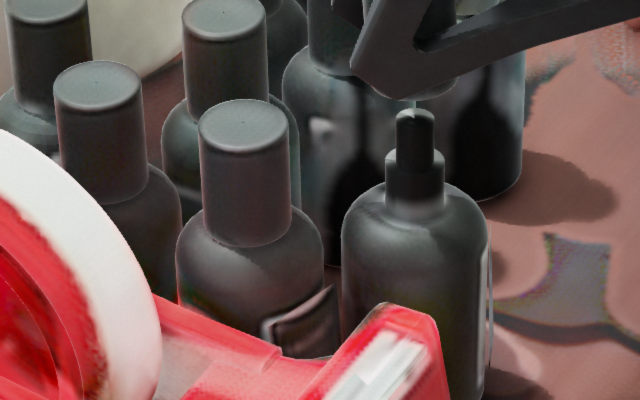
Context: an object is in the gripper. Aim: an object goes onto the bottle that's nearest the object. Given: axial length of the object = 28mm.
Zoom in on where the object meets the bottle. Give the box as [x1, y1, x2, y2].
[340, 40, 460, 160]
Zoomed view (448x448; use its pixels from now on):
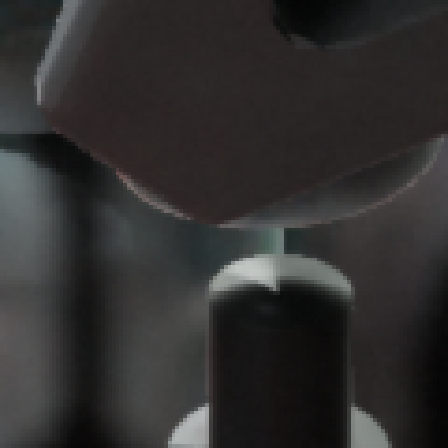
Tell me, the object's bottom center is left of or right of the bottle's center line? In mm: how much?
left, 0.2 mm
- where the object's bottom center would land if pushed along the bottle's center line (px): (275, 297)
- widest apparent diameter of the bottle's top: 146 px
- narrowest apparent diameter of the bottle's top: 81 px
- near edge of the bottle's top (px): (279, 335)
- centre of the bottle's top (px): (280, 294)
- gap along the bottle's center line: 11.6 mm
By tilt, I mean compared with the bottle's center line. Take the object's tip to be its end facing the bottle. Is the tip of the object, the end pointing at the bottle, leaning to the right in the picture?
Yes
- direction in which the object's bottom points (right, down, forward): [0.08, 0.81, 0.58]
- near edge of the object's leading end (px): (276, 233)
